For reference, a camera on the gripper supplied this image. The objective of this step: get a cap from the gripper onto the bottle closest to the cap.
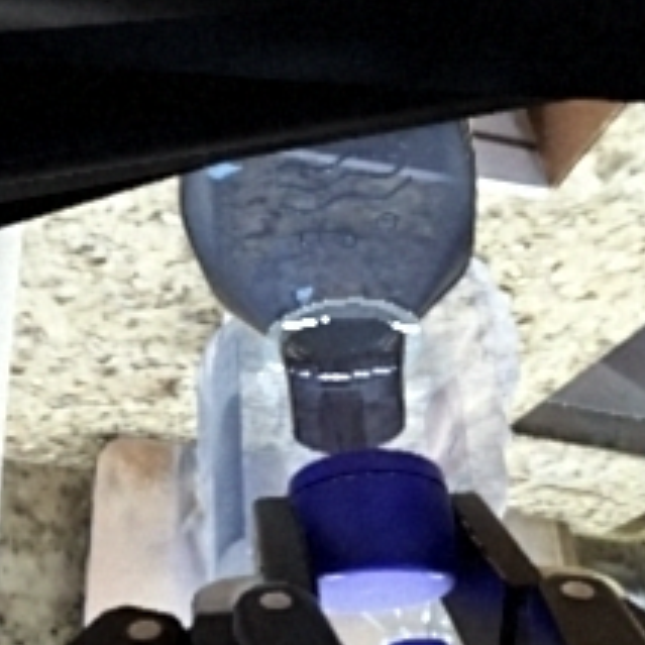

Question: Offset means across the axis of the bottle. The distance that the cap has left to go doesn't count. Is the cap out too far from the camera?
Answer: No
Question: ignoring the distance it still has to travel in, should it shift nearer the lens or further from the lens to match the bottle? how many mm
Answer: further from the lens, 4.9 mm
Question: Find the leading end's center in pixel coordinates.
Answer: [363, 480]
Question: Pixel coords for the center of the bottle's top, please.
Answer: [349, 428]
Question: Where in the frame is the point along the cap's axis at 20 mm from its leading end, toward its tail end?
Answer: [373, 583]
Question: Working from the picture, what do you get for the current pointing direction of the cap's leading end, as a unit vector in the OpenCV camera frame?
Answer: [-0.02, -0.92, 0.40]
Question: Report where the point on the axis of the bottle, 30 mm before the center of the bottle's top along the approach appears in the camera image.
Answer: [362, 572]
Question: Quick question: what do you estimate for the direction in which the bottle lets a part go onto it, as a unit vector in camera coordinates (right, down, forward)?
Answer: [-0.02, -0.91, 0.41]
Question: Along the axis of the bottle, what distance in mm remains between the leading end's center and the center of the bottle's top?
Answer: 13.7 mm
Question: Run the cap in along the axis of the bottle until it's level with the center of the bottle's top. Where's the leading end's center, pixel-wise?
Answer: [357, 416]
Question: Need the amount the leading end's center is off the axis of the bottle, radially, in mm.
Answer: 5.2 mm
